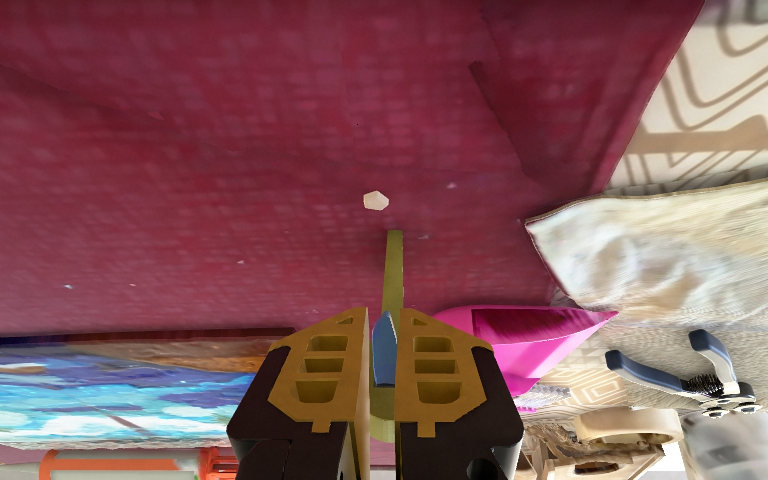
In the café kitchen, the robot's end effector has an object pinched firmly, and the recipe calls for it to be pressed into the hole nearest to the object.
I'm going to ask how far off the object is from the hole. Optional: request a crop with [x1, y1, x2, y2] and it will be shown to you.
[330, 290, 480, 440]
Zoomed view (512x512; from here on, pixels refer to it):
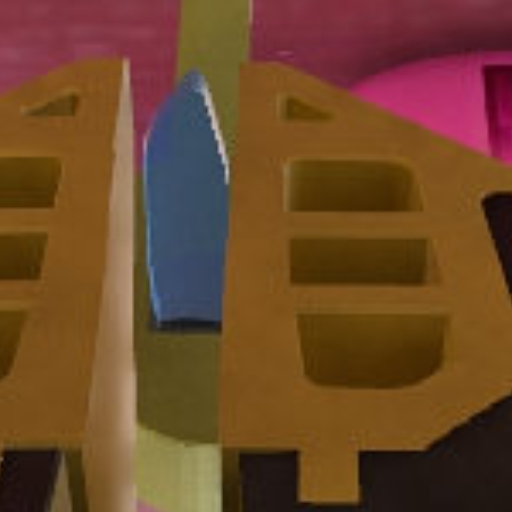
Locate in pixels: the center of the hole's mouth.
(212, 293)
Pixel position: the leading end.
(193, 311)
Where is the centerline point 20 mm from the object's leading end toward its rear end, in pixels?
(188, 171)
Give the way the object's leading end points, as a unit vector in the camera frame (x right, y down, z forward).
[0.03, 0.83, 0.55]
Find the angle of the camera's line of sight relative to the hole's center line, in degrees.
17
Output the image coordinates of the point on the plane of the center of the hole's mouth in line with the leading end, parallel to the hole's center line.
(192, 355)
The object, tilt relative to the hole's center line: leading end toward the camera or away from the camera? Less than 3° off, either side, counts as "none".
toward
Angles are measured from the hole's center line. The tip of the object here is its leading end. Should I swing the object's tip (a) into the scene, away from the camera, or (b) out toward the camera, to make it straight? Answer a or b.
a
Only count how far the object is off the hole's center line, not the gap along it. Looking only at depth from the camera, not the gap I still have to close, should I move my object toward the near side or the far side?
Toward the far side.
